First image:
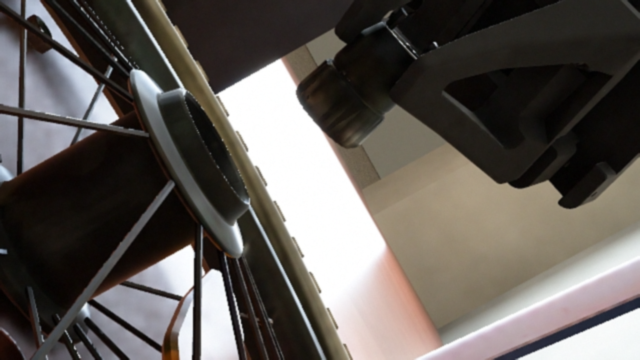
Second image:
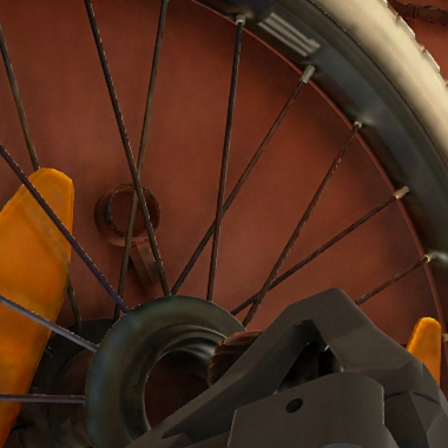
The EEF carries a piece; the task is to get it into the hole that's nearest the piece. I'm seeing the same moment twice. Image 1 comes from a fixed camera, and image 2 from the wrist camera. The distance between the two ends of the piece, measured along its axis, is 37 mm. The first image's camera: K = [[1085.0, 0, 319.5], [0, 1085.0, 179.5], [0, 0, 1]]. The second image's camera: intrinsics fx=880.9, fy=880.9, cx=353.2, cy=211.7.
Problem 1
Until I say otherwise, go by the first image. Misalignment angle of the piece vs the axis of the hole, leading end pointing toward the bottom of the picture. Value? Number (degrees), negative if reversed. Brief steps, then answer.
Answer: Leading end at (322, 121)
30 mm back along its center line: (402, 46)
If it were straight, that would be at (417, 67)
The difference has a component of 26.2 px toward the top of the picture
At about 3.68 px/mm, that's 26.2 / 3.68 = 7.1 mm
Its back end leans asin(7.1 / 30) = 14° that way, so its leading end points toward the bottom of the picture
Final answer: 14

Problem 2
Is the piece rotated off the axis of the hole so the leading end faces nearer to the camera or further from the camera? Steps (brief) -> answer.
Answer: If it were straight, the piece would be seen about 88° from end-on
It's seen about 80° from end-on
Its back end leans 88 - 80 = 8° nearer to the camera, so its leading end points further from the camera
Final answer: Further

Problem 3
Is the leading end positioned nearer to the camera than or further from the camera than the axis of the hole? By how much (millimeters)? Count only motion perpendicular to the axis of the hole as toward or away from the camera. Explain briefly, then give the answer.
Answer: The first image: leading end at (322, 121), hole at (216, 147)
The second image: leading end at (235, 381), hole at (200, 396)
Let g be the gap along the axis, d the offset away from the first image's camera, and s the offset downward in the first image
s ≈ 7.8 mm
In the first image it looks 28.8 mm out along the axis: 0.99 g + 0.13 d = 28.8
In the second image it looks -2.8 mm across the axis (down is positive): 0.88 d - 0.48 s = -2.8
Solving: g = 29.0 mm, d = 1.1 mm
Final answer: 1.1 mm further
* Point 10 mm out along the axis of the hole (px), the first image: (248, 129)
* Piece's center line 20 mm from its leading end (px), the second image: (299, 373)
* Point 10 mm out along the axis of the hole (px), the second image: (220, 394)
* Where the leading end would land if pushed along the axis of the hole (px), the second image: (176, 388)
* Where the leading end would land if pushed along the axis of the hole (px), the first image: (231, 171)
